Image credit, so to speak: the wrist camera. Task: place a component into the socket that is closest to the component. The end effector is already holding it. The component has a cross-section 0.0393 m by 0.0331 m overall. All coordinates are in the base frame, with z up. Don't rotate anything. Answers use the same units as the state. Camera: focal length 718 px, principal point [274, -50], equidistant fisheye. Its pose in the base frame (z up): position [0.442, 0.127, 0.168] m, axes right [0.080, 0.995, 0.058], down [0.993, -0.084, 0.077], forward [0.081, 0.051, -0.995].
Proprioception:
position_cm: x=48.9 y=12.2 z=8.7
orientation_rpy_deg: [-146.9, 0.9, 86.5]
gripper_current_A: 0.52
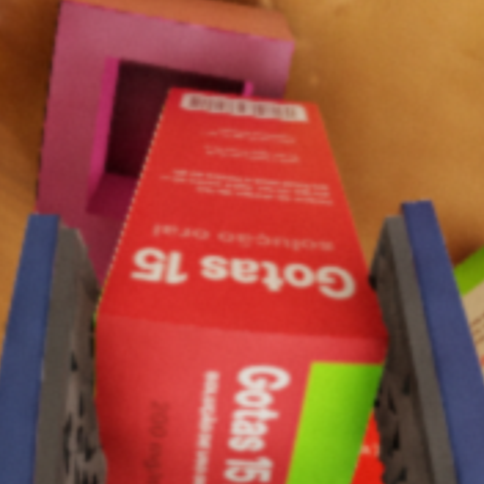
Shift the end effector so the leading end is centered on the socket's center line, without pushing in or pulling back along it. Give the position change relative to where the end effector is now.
x=-0.7 y=-1.5 z=0.0
